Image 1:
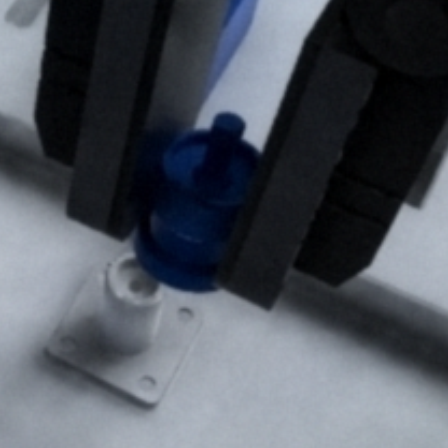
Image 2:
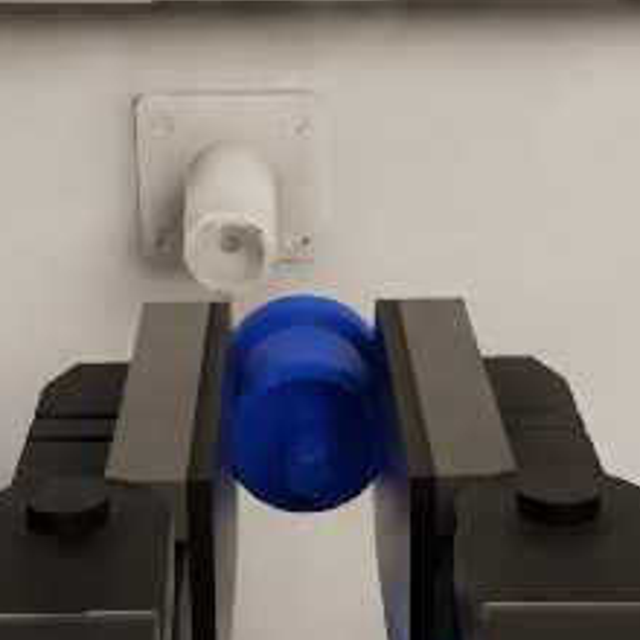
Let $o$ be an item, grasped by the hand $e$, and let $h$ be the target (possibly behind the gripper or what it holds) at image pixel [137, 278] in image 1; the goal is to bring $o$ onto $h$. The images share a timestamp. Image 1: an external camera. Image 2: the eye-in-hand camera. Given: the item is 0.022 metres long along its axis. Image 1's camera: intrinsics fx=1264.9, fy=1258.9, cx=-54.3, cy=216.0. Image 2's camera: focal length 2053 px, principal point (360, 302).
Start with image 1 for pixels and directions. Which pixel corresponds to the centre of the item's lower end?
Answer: (188, 250)
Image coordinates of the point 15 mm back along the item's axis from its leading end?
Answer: (216, 164)
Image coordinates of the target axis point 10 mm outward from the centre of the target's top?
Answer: (145, 239)
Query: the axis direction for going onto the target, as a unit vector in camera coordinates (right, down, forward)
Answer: [0.02, 0.53, 0.84]
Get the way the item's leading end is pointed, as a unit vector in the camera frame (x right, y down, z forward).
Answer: [-0.06, 0.66, 0.75]
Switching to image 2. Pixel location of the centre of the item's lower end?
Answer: (303, 370)
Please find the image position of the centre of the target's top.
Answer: (229, 255)
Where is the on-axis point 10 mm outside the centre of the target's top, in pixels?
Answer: (228, 312)
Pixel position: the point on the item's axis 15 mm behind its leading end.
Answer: (306, 442)
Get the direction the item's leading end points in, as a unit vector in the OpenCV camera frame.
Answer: [-0.04, -0.33, 0.94]
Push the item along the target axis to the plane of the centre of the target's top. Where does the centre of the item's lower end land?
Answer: (299, 277)
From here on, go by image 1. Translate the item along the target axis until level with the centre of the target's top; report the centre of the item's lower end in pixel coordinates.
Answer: (172, 312)
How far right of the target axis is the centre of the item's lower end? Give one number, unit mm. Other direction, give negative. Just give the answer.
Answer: +5.4
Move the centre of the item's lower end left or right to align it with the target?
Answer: Left
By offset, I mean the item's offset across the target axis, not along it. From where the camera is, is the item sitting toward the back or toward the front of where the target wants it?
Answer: front
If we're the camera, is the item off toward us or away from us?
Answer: toward us
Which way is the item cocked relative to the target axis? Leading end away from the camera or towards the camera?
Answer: Towards
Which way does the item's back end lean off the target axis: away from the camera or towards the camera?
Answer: Away
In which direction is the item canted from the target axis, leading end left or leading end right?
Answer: Left
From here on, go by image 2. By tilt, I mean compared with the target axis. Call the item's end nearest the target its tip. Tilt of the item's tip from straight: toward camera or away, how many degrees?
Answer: Away, 10°
